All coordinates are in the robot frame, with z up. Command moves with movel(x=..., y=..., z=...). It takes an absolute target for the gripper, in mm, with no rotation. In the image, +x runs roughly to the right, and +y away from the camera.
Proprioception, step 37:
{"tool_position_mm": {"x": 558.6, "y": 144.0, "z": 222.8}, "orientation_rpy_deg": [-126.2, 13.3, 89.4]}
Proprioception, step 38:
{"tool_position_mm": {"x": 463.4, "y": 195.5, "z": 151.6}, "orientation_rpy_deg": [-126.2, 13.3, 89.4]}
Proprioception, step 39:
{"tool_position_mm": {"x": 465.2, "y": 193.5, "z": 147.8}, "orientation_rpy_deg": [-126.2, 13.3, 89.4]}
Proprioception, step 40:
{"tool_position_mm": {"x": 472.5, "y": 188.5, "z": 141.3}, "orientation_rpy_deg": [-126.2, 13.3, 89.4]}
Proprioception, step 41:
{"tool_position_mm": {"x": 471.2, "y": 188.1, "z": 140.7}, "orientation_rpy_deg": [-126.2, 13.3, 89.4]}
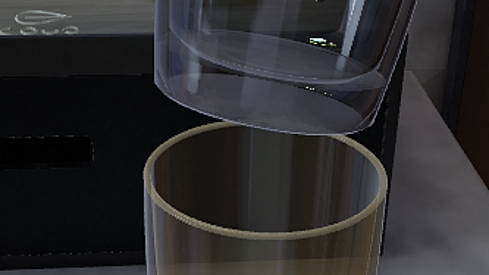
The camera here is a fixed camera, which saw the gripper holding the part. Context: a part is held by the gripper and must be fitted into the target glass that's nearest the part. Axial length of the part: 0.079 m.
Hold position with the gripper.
movel(x=471.2, y=188.1, z=140.7)
